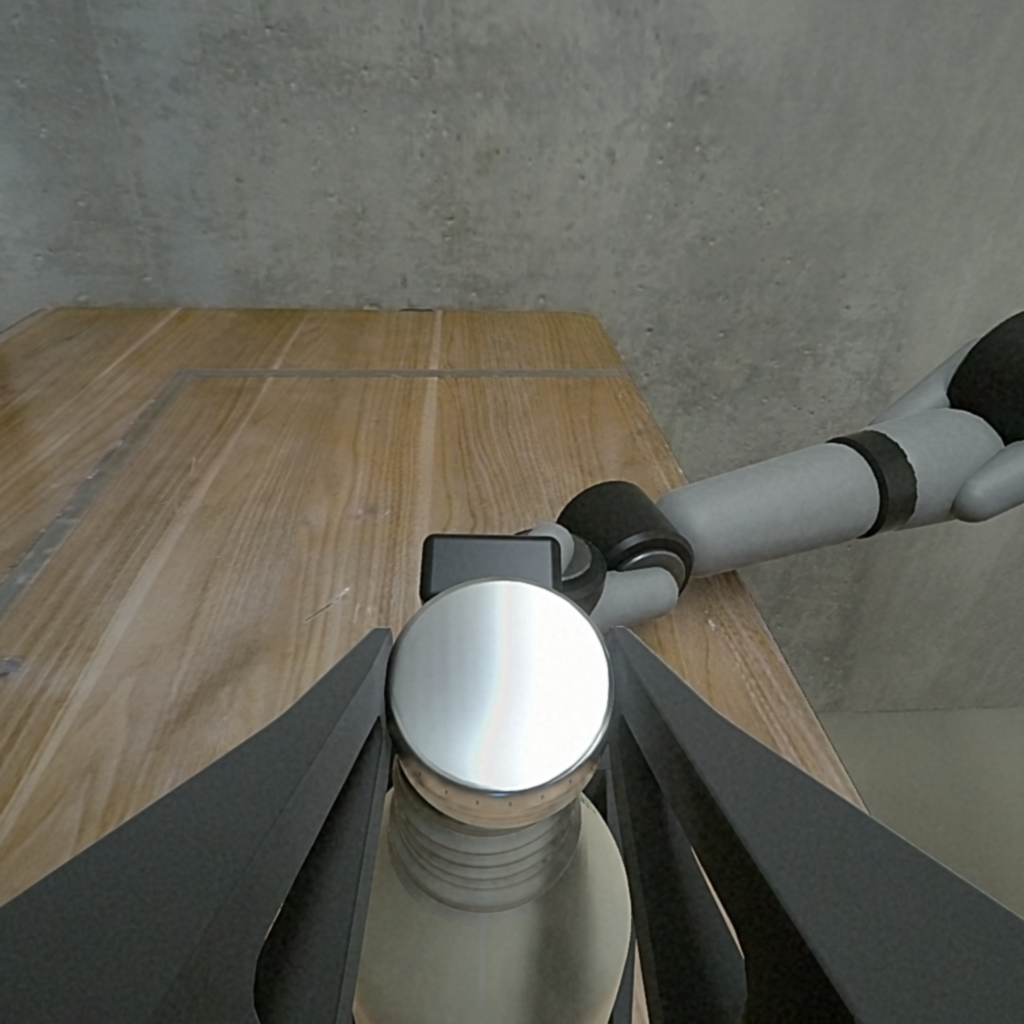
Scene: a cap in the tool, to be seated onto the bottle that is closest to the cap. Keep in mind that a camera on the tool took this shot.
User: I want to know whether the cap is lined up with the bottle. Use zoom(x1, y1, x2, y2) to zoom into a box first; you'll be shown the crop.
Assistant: zoom(360, 590, 690, 920)
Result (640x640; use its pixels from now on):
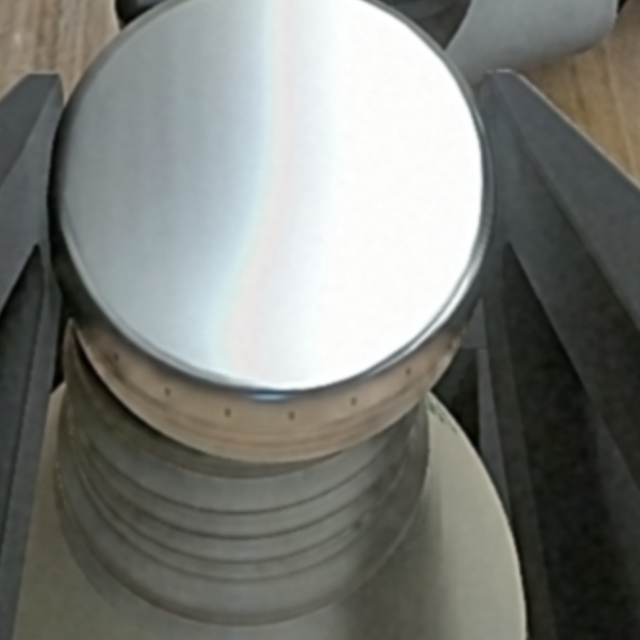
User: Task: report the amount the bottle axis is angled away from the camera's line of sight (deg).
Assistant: 36.9
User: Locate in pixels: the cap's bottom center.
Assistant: x=271, y=236
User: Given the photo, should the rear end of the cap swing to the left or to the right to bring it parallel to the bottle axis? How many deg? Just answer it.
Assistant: 0.7° right
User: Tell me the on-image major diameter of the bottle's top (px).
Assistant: 351
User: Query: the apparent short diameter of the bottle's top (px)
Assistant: 297
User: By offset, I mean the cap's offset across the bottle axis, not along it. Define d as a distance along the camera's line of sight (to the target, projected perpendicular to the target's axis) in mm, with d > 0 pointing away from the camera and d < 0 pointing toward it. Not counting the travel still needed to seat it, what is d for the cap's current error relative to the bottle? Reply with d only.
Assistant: 1.0
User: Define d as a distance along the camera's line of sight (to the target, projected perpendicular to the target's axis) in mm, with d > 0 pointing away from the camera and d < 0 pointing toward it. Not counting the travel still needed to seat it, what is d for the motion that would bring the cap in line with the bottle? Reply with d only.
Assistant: -1.0
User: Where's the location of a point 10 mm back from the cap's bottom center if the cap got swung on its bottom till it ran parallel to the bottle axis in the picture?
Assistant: x=274, y=161
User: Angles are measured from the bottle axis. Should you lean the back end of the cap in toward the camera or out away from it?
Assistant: away
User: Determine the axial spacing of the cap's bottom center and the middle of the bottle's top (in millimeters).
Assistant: 7.4
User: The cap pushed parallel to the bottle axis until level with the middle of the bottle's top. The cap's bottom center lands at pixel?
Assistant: x=269, y=287
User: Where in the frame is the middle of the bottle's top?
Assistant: x=246, y=296
